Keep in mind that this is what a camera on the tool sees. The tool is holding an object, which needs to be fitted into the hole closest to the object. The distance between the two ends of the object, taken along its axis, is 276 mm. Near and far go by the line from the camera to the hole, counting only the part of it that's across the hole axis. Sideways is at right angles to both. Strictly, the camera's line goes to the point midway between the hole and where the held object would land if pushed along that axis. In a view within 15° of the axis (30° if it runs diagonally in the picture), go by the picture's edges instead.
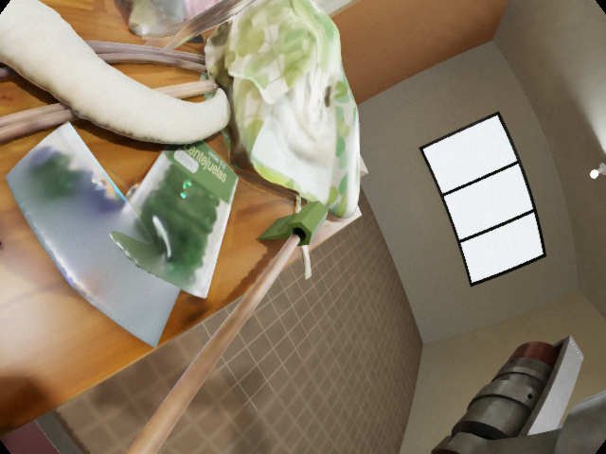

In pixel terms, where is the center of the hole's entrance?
[298, 234]
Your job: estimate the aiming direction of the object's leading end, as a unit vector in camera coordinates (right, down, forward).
[0.27, -0.39, 0.88]
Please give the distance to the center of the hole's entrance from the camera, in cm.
22.0 cm
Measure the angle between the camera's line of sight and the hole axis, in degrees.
35.8°
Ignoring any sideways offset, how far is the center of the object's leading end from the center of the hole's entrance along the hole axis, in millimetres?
4.3 mm
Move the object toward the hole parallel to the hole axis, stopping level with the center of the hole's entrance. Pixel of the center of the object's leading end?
[296, 236]
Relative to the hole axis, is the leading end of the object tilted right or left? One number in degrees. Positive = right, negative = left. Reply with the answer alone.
-1.9
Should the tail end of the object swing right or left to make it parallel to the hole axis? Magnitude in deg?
Left, 1.9°
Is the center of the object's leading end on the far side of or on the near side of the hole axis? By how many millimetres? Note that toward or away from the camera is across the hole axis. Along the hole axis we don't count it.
Far side, 2.3 mm
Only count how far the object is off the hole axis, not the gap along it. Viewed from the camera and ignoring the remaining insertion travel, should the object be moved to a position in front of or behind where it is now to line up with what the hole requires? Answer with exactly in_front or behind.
in_front
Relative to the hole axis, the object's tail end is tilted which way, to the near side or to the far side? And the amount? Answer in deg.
Near side, 5.3°
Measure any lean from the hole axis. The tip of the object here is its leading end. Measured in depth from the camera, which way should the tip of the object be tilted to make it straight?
Toward the camera
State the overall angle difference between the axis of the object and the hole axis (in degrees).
5.6°
